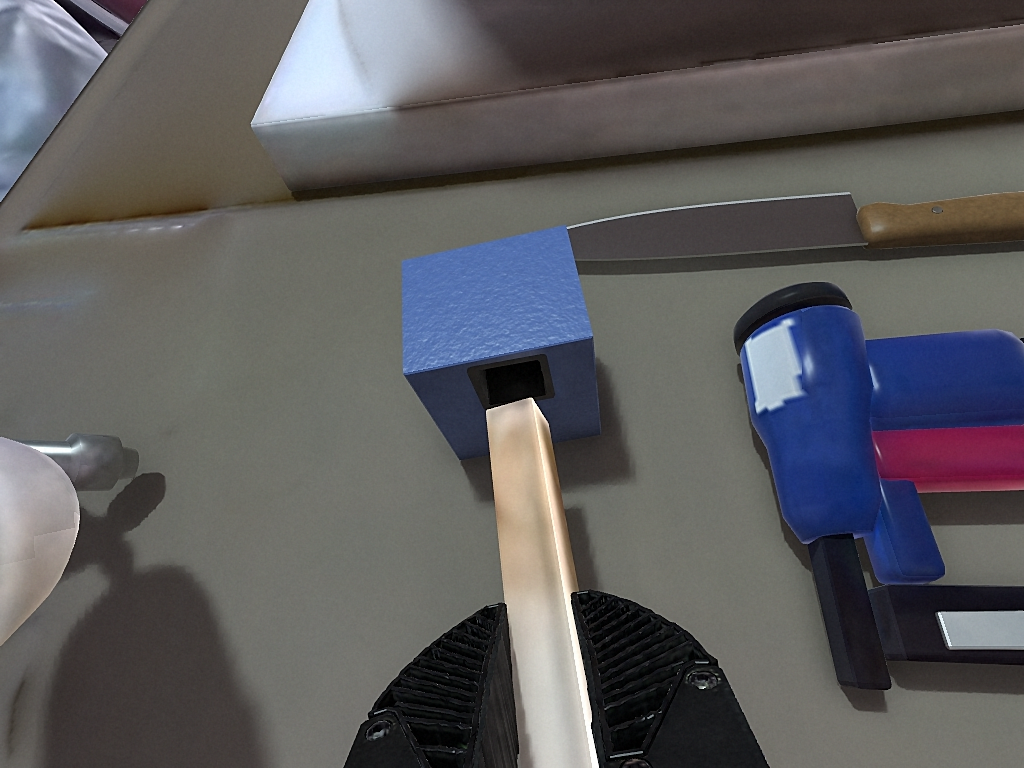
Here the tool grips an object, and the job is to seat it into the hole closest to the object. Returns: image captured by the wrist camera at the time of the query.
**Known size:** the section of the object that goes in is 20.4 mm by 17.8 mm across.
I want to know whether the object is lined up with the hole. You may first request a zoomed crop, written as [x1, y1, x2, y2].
[350, 310, 710, 670]
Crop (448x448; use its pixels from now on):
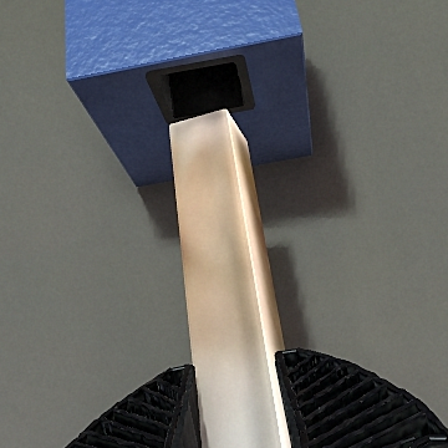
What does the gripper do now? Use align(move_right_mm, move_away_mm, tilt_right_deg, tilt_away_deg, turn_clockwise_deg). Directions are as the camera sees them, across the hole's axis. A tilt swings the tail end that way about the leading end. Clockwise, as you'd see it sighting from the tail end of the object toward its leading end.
align(0.0, 0.9, 0, 4, 10)
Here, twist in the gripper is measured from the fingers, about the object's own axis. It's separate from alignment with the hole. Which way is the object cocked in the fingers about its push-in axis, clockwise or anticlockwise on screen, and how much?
anticlockwise, 11°
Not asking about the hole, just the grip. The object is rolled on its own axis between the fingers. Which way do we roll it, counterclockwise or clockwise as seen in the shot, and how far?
Clockwise, 11°
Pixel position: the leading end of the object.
[208, 131]
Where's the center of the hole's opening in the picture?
[202, 91]
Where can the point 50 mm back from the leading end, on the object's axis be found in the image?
[232, 300]
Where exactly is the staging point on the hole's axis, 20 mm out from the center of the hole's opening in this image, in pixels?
[210, 150]
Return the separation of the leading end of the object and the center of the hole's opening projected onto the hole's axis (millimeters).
14.3 mm
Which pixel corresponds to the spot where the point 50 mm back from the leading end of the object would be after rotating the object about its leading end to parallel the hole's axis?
[232, 304]
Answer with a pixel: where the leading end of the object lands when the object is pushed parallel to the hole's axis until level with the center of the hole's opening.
[202, 90]
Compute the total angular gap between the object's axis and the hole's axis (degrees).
4 degrees
